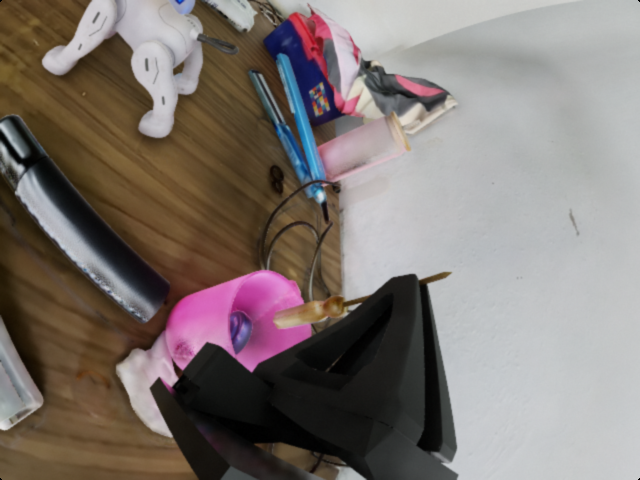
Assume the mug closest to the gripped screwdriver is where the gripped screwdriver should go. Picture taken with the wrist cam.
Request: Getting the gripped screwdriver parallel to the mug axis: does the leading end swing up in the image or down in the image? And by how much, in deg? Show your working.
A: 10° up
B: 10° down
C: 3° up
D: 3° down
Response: Leading end at [278, 320]
50 mm back along its center line: [335, 306]
If it were straight, that would be at [343, 310]
The difference has a component of 4.3 px up in the image
At about 1.76 px/mm, that's 4.3 / 1.76 = 2.4 mm
Its tail end leans asin(2.4 / 50) = 3° that way, so its leading end points down in the image
So: C

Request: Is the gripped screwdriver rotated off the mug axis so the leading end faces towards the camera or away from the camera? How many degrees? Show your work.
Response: If it were straight, the gripped screwdriver would be seen about 49° from end-on
It's seen about 40° from end-on
Its tail end leans 49 - 40 = 9° towards the camera, so its leading end points away from the camera
So: Away, 9°
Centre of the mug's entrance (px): [276, 329]
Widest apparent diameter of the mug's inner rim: 115 px
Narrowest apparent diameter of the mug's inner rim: 79 px
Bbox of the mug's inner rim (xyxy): [230, 272, 309, 387]
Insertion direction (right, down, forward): [-0.83, 0.28, 0.48]
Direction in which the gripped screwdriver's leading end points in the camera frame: [-0.73, 0.34, 0.59]
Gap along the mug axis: 3.1 mm
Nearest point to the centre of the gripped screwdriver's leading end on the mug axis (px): [279, 328]
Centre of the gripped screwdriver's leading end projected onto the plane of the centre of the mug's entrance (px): [274, 321]
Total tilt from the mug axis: 10°
